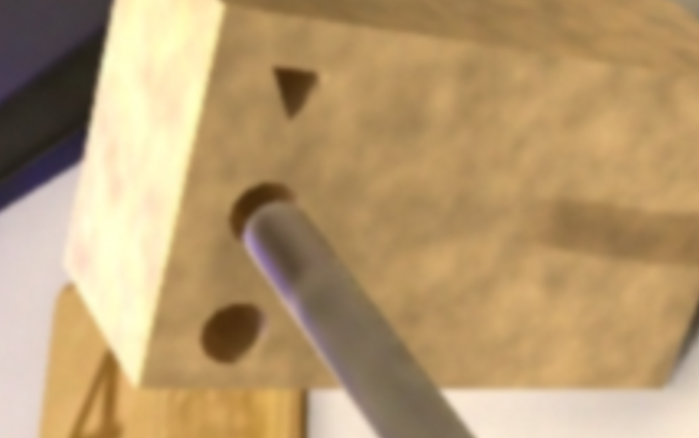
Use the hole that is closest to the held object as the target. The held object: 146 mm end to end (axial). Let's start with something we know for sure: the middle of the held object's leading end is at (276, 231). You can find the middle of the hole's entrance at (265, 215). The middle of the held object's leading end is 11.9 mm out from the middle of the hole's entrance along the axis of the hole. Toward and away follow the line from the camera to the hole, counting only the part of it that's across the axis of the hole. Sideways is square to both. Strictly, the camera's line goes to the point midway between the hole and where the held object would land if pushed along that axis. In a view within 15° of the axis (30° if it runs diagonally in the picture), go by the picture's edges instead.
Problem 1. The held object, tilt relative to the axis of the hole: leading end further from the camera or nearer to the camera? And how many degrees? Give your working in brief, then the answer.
Leading end at (276, 231)
30 mm back along its center line: (381, 377)
If it were straight, that would be at (382, 372)
The difference has a component of 2.9 px further from the camera
At about 7.19 px/mm, that's 2.9 / 7.19 = 0.4 mm
Its rear end leans asin(0.4 / 30) = 1° that way, so its leading end points nearer to the camera
Answer: Nearer, 1°
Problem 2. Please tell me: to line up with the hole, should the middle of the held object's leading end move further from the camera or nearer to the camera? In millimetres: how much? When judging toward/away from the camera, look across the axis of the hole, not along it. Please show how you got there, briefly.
Leading end at (276, 231), hole at (265, 215)
Gap along the axis ≈ 11.9 mm
Pushed straight in, it lands at (240, 182)
Its miss has a component of 41.6 px nearer to the camera
Scale that way ≈ 7.01 px/mm
Offset = 41.6 / 7.01 = 5.9 mm
Answer: Further, 5.9 mm
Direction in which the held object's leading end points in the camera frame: [-0.51, -0.60, 0.62]
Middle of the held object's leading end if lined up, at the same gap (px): (302, 264)
